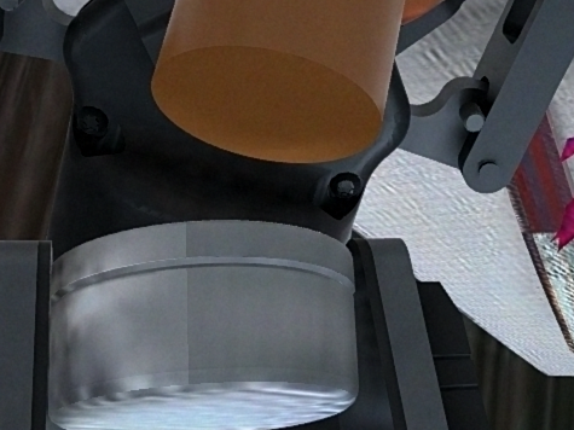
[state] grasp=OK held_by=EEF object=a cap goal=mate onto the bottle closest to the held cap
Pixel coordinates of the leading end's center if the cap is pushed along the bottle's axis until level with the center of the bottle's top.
(238, 104)

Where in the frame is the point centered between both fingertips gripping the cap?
(201, 304)

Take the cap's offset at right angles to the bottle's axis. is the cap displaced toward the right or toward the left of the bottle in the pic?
toward the left

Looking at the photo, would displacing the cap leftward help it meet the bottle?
No

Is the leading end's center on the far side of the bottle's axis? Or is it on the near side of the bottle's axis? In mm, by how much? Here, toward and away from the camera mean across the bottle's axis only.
Near side, 0.1 mm

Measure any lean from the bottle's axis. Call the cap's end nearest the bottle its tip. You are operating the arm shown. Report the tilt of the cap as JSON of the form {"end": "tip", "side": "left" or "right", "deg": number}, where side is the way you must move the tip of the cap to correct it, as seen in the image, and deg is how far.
{"end": "tip", "side": "right", "deg": 14.8}

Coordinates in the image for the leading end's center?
(201, 272)

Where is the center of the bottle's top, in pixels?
(265, 110)

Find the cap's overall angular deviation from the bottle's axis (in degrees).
14.8°
